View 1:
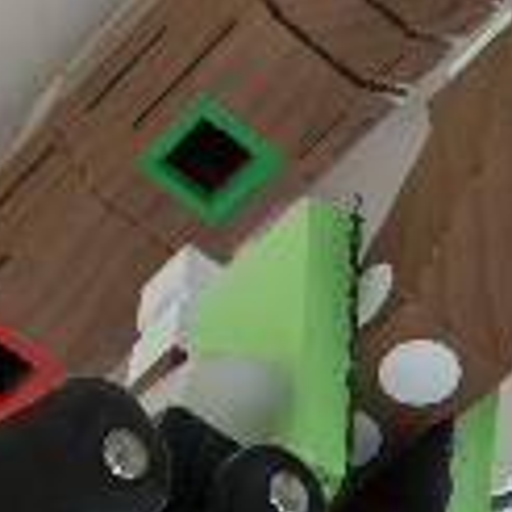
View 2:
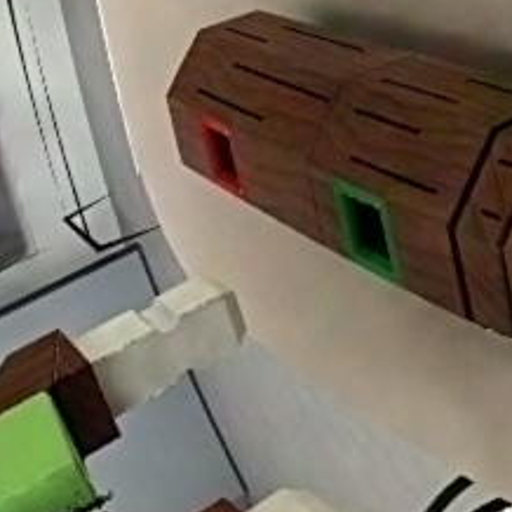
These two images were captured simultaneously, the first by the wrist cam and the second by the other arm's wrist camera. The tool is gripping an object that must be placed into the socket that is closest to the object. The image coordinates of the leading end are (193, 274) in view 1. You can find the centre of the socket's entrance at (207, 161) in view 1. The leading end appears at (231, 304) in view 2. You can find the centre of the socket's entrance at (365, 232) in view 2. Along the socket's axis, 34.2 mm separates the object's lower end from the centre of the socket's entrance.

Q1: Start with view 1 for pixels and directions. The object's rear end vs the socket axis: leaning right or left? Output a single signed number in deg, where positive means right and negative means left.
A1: 0
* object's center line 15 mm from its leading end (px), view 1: (187, 328)
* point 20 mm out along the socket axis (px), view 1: (200, 218)
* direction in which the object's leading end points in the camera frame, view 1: [0.02, -0.49, 0.87]
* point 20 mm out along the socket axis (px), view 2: (290, 271)
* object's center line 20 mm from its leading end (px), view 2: (149, 348)
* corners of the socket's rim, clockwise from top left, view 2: (341, 193), (377, 210), (391, 270), (354, 251)
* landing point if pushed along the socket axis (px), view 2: (362, 235)
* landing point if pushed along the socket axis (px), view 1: (206, 170)
